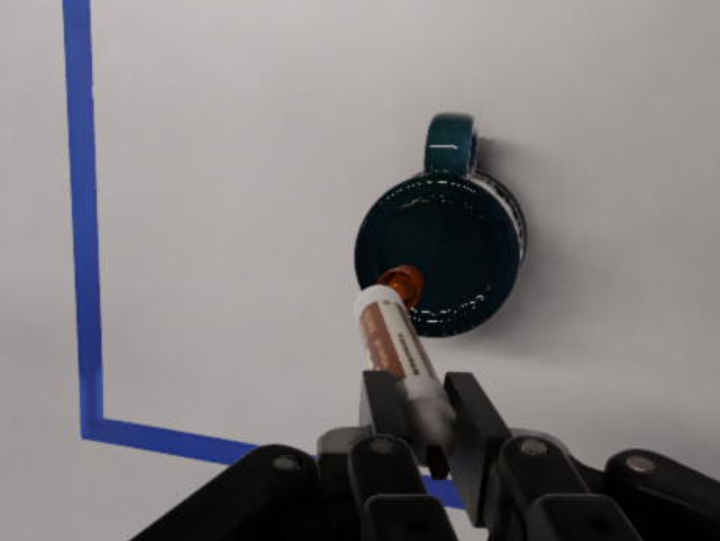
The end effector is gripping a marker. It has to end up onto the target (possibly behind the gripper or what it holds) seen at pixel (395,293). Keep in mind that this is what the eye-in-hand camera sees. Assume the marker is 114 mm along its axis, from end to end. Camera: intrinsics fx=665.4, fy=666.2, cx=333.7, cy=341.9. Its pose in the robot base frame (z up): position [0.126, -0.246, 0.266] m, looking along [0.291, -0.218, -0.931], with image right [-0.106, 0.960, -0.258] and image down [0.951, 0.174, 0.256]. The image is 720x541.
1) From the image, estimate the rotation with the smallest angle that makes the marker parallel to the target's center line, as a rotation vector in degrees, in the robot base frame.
[19, -4, 0]

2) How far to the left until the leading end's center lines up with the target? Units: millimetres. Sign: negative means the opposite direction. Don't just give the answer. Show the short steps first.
Leading end at (378, 308), target at (395, 293)
Gap along the axis ≈ 26.7 mm
Pushed straight on, it lands at (390, 294)
Its miss has a component of 4.5 px to the left
Scale that way ≈ 2.44 px/mm
Offset = 4.5 / 2.44 = 1.8 mm
So: -1.8

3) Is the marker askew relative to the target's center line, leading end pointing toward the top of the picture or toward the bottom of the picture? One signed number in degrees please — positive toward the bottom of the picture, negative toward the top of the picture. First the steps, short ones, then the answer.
Leading end at (378, 308)
50 mm back along its center line: (397, 360)
If it were straight, that would be at (345, 343)
The difference has a component of 15.8 px toward the bottom of the picture
At about 3.23 px/mm, that's 15.8 / 3.23 = 4.9 mm
Its rear end leans asin(4.9 / 50) = 6° that way, so its leading end points toward the top of the picture
So: -6

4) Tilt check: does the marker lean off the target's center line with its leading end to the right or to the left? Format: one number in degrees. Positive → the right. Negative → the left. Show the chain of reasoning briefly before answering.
Leading end at (378, 308)
50 mm back along its center line: (397, 360)
If it were straight, that would be at (345, 343)
The difference has a component of 51.3 px to the right
At about 3.3 px/mm, that's 51.3 / 3.3 = 15.5 mm
Its rear end leans asin(15.5 / 50) = 18° that way, so its leading end points to the left
So: -18

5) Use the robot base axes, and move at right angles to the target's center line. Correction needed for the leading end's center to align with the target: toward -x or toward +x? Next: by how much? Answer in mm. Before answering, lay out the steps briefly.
Move to the right ≈ 1.8 mm, along [-0.11, 0.99, 0.00]
Move toward the bottom of the picture ≈ -0.3 mm, along [0.99, 0.11, 0.00]
x: 1.8 × -0.11 + -0.3 × 0.99 = -0.5 mm
So: -x, 0.5 mm

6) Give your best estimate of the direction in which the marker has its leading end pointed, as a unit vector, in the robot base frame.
[-0.06, -0.32, -0.95]

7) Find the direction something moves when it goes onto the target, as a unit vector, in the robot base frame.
[0.00, 0.00, -1.00]

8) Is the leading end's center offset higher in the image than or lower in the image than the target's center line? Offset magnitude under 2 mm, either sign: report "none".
none

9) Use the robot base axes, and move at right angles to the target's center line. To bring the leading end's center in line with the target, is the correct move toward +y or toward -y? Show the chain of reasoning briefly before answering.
Move to the right ≈ 1.8 mm, along [-0.11, 0.99, 0.00]
Move toward the bottom of the picture ≈ -0.3 mm, along [0.99, 0.11, 0.00]
y: 1.8 × 0.99 + -0.3 × 0.11 = 1.7 mm
So: +y
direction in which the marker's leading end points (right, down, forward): [-0.06, -0.36, 0.93]
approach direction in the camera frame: [0.26, -0.26, 0.93]
